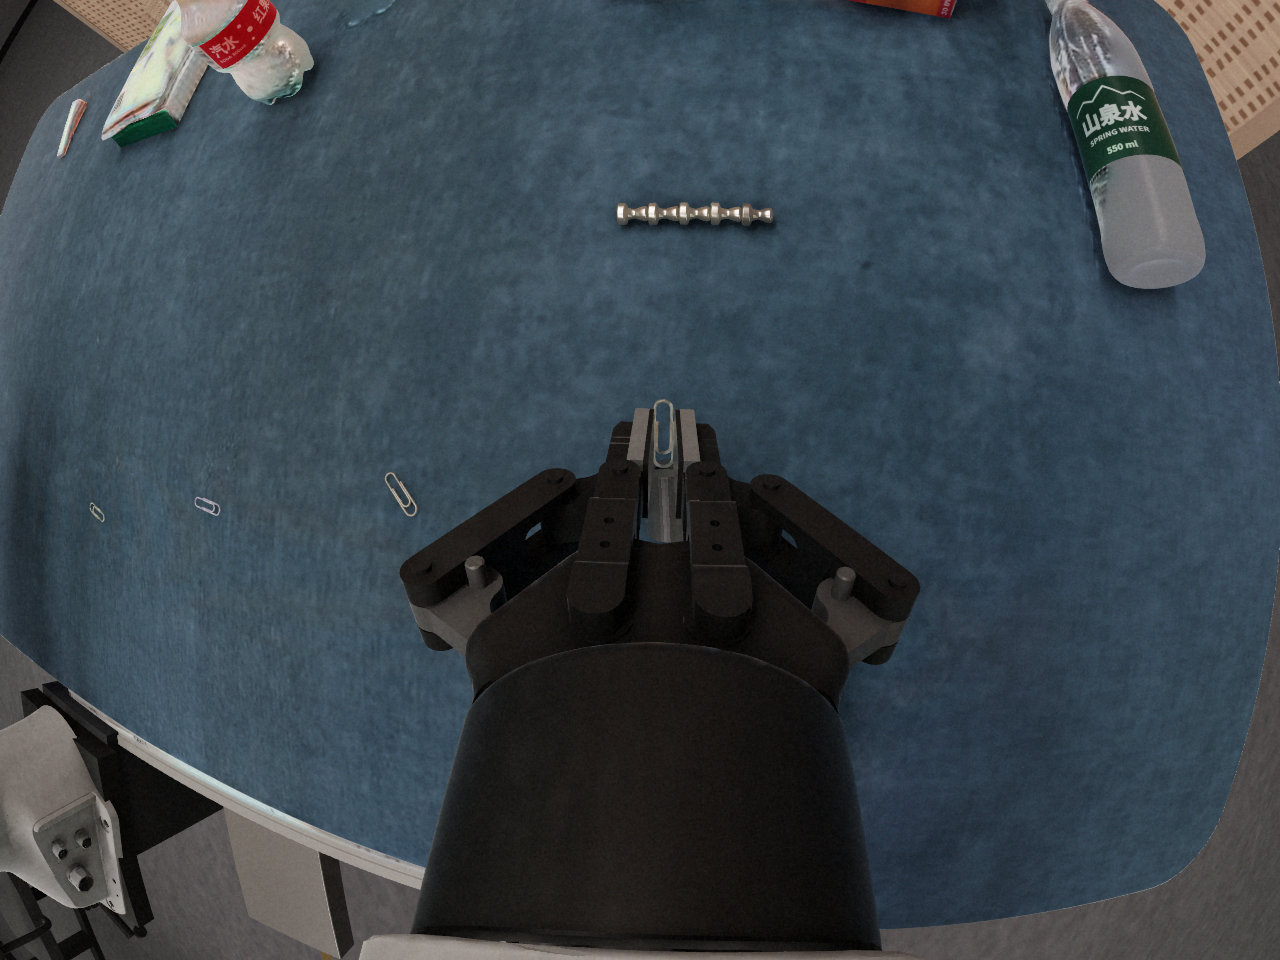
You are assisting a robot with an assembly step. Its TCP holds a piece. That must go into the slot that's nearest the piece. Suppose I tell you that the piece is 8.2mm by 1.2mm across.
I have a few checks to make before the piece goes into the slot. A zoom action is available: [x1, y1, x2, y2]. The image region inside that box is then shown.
[610, 380, 740, 510]
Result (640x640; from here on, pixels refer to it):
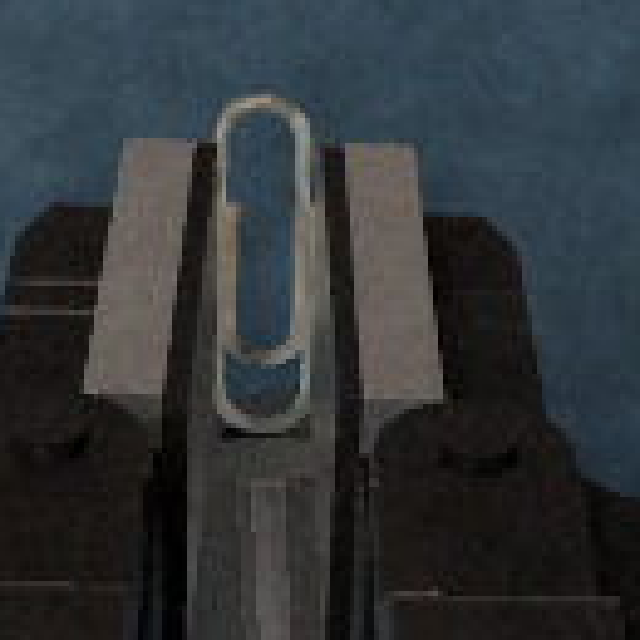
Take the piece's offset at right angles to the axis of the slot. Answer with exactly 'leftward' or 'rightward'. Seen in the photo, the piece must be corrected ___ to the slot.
rightward
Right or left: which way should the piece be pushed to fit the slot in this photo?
It should be pushed to the right.
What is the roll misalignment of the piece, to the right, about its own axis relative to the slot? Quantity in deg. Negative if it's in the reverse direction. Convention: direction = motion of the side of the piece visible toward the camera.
+2
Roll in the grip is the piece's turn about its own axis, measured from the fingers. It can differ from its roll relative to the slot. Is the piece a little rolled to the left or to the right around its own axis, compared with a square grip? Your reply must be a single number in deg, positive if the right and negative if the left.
-1
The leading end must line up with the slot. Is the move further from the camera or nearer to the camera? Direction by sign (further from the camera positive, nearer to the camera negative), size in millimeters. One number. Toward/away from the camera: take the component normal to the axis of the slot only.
+1
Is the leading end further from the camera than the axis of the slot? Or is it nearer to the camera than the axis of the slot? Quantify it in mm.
nearer, 1 mm
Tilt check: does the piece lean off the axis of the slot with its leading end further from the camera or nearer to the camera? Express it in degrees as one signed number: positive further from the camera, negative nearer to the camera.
+11
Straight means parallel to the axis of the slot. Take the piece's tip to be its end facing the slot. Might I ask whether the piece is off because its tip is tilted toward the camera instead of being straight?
No
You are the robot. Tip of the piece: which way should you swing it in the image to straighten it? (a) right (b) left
a
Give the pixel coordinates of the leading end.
(261, 431)
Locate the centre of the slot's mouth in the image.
(282, 432)
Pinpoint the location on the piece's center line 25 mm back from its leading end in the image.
(269, 140)
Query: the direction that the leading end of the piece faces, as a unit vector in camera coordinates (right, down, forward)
[0.00, 0.83, 0.56]
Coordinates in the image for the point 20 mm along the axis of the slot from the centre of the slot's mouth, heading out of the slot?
(269, 184)
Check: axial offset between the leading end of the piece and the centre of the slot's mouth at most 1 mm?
yes
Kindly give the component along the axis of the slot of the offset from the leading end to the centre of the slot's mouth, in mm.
1 mm
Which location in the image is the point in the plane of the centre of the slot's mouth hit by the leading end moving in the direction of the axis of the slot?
(261, 440)
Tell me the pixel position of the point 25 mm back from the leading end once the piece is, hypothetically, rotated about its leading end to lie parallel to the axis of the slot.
(243, 116)
